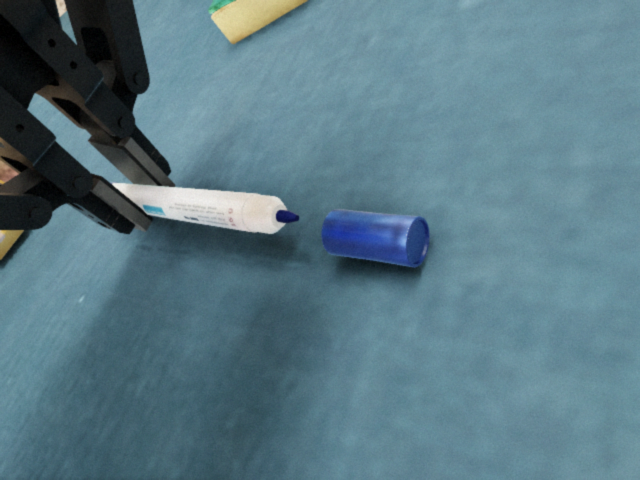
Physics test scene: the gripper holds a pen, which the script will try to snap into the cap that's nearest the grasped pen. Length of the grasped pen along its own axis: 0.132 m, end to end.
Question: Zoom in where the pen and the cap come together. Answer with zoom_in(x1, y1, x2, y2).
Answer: zoom_in(200, 120, 360, 280)
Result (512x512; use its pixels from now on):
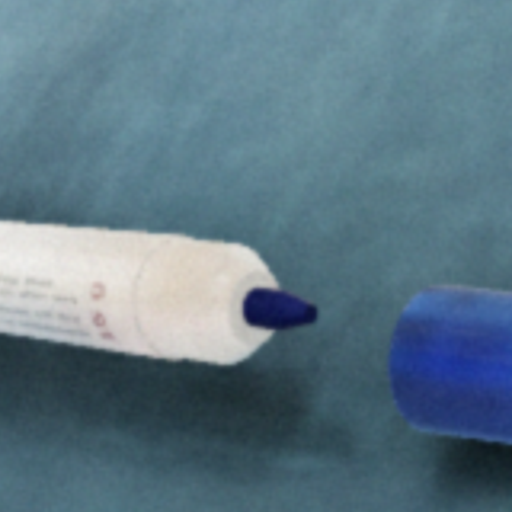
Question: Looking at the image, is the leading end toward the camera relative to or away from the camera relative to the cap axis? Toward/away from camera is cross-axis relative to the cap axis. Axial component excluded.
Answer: Toward
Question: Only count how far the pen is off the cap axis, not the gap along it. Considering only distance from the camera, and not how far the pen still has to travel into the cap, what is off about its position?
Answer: It is too close to the camera
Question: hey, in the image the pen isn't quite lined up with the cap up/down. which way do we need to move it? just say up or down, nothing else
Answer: down
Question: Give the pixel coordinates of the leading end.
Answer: (311, 313)
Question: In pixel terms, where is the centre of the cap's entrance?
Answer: (433, 358)
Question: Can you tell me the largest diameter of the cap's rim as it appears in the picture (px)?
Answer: 133
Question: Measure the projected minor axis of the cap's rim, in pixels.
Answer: 80
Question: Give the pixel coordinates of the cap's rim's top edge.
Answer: (440, 291)
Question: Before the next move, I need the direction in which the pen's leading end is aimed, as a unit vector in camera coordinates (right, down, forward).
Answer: [0.77, 0.12, -0.63]
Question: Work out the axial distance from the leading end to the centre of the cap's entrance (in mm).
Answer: 11.3
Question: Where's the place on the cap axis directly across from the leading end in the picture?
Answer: (350, 348)
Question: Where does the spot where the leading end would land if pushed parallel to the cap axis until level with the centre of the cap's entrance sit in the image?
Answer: (395, 322)
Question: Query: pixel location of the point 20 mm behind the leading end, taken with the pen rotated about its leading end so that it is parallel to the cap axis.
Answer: (180, 300)
